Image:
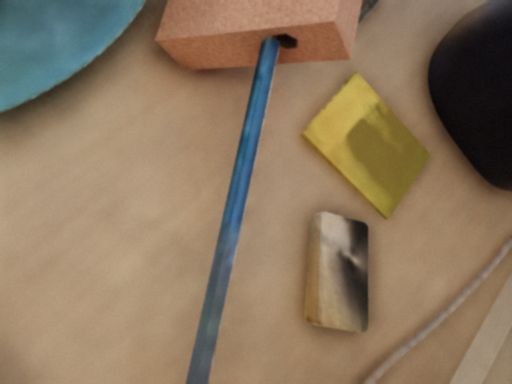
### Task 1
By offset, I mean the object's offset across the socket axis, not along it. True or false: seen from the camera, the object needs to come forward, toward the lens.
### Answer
True
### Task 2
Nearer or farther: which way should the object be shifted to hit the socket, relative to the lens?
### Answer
Nearer
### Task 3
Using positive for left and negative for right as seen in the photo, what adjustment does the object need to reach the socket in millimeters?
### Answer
-5.2 mm
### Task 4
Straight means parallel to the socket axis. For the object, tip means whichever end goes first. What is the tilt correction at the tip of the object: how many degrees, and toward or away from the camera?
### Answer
3° away from the camera
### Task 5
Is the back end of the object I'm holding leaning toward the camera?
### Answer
No.
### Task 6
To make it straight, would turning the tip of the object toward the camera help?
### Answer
No
